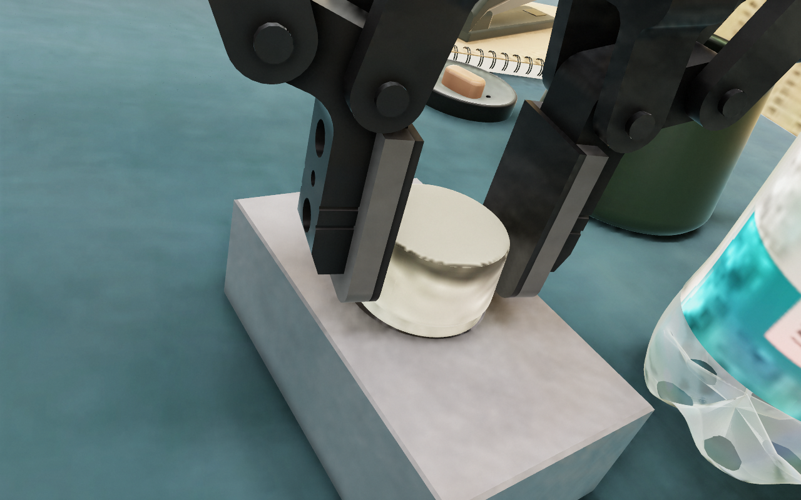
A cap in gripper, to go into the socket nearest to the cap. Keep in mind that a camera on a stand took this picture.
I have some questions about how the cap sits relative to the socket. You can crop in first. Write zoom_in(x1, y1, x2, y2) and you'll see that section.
zoom_in(240, 160, 530, 450)
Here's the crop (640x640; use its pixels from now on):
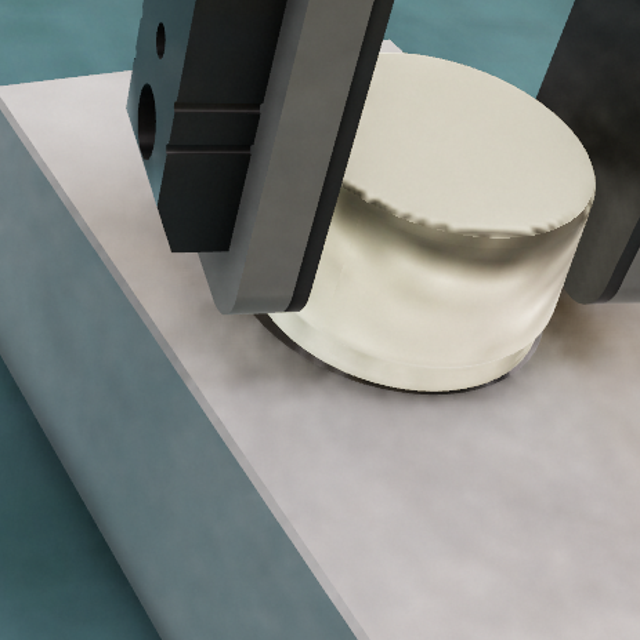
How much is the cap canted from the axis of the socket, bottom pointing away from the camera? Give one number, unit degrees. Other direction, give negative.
0
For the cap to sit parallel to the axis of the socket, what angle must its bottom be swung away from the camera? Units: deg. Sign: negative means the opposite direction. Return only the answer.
0
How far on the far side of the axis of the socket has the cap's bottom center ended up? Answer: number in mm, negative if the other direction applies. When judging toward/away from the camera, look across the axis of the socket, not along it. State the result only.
-1.9
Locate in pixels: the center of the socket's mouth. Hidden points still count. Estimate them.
(388,276)
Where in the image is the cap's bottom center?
(393,286)
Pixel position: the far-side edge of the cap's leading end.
(421,206)
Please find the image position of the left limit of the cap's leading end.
(253,238)
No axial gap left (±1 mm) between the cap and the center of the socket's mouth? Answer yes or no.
Yes
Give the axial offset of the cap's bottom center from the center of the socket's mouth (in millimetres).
0.6 mm
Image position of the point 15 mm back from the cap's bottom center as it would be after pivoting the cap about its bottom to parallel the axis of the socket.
(435,168)
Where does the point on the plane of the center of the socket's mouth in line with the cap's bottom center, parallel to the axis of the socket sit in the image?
(392,290)
